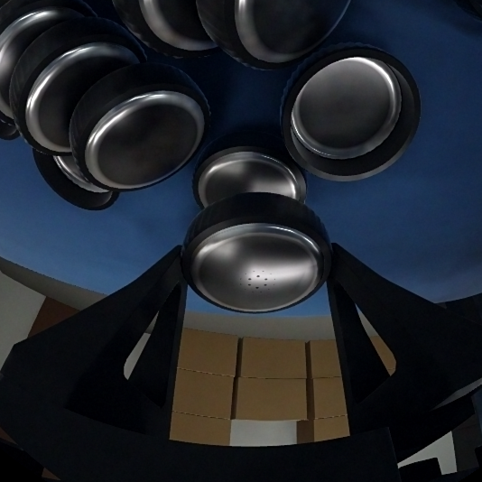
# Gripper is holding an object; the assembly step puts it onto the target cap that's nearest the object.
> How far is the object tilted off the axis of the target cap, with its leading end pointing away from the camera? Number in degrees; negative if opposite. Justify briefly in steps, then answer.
Leading end at (256, 250)
10 mm back along its center line: (257, 269)
If it were straight, that would be at (255, 271)
The difference has a component of 2.3 px nearer to the camera
At about 1.39 px/mm, that's 2.3 / 1.39 = 1.7 mm
Its tail end leans asin(1.7 / 10) = 10° that way, so its leading end points further from the camera
Answer: 10
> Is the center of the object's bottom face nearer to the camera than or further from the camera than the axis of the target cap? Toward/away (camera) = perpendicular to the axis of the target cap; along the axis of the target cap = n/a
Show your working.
Leading end at (256, 250), target cap at (248, 199)
Gap along the axis ≈ 27.7 mm
Pushed straight on, it lands at (258, 203)
Its miss has a component of 3.2 px further from the camera
Scale that way ≈ 1.54 px/mm
Offset = 3.2 / 1.54 = 2.1 mm
Answer: further
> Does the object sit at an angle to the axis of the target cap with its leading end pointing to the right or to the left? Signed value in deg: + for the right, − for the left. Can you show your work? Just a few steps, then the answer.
Leading end at (256, 250)
10 mm back along its center line: (257, 269)
If it were straight, that would be at (255, 271)
The difference has a component of 1.4 px to the right
At about 2.7 px/mm, that's 1.4 / 2.7 = 0.5 mm
Its tail end leans asin(0.5 / 10) = 3° that way, so its leading end points to the left
Answer: -3
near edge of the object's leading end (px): (260, 190)
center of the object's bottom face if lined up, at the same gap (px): (244, 247)
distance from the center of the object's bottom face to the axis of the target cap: 5.1 mm
